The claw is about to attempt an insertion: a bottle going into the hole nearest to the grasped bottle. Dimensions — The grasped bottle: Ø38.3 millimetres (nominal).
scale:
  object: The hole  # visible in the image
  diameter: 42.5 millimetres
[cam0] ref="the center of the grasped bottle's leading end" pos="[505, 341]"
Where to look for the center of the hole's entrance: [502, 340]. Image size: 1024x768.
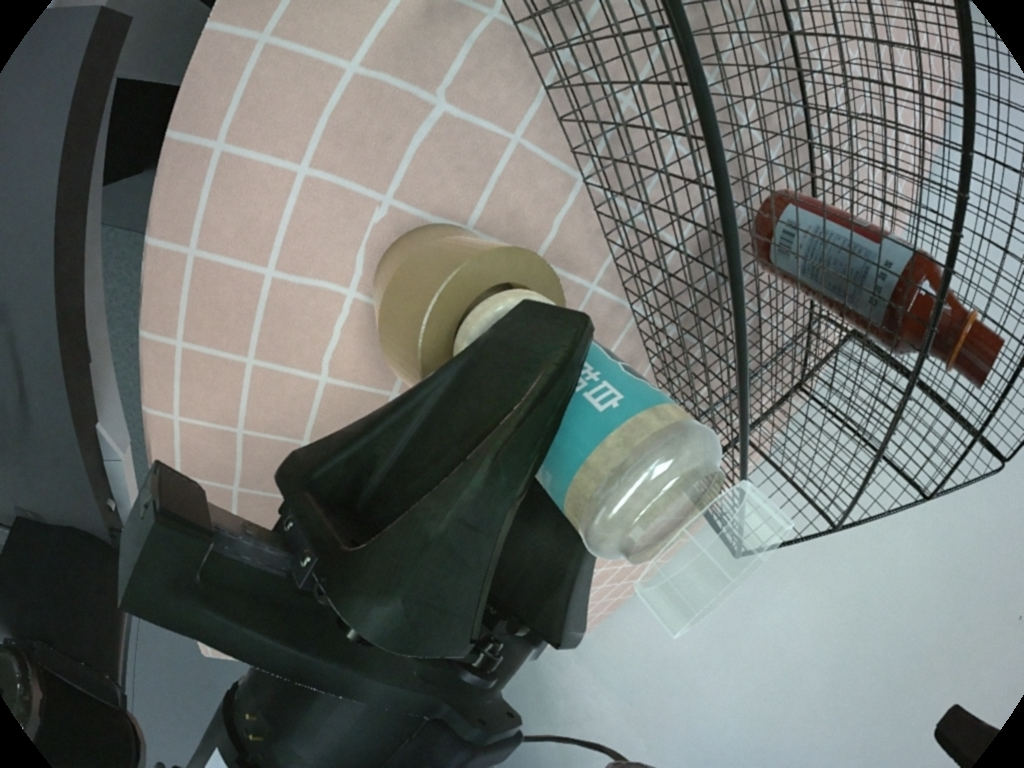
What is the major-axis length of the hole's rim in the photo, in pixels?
118

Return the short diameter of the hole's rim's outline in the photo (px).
86

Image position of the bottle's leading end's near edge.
[462, 319]

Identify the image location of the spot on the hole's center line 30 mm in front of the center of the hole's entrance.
[563, 369]

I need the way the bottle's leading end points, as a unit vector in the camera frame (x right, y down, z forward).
[-0.47, -0.54, 0.70]

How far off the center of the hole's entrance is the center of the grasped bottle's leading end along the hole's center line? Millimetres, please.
11 mm

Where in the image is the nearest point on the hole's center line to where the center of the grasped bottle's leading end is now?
[522, 350]

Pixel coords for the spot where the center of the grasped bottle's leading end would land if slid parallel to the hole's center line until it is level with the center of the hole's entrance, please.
[485, 331]

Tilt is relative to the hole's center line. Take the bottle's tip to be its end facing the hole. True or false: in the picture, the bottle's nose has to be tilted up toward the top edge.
False

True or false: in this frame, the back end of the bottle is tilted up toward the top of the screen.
False

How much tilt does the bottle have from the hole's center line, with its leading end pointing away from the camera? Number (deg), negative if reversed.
5.4

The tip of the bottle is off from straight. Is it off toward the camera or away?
away

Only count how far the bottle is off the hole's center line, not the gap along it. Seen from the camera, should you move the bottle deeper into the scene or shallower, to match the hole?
Deeper
